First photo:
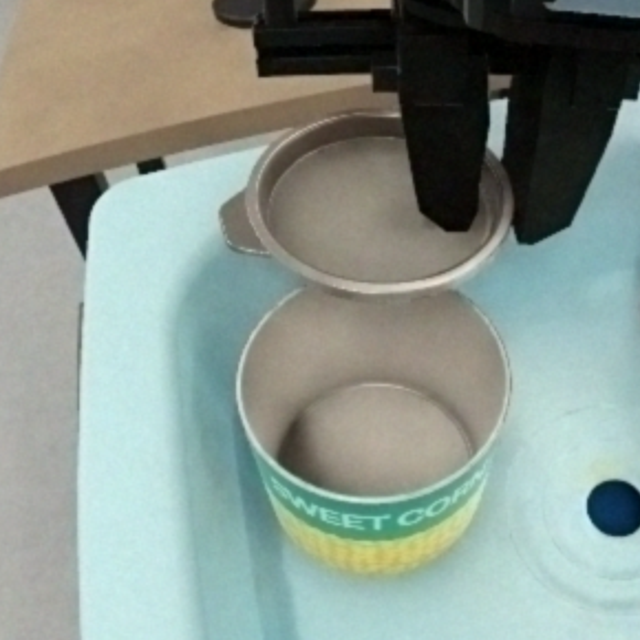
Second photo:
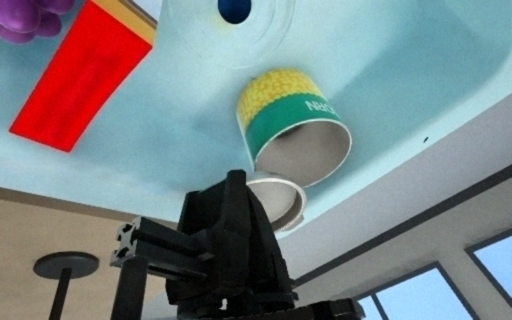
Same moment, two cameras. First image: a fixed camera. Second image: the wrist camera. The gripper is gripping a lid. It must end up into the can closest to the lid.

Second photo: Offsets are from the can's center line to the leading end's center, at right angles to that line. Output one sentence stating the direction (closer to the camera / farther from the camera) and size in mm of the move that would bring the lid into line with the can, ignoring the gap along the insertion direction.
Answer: Move it 7.9 mm closer to the camera.
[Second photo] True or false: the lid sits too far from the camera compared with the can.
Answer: True
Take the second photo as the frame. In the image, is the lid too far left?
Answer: Yes
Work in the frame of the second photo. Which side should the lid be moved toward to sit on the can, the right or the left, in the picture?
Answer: right
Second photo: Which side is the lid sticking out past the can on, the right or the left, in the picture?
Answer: left
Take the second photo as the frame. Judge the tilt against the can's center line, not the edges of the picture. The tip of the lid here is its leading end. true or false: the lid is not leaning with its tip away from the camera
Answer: false
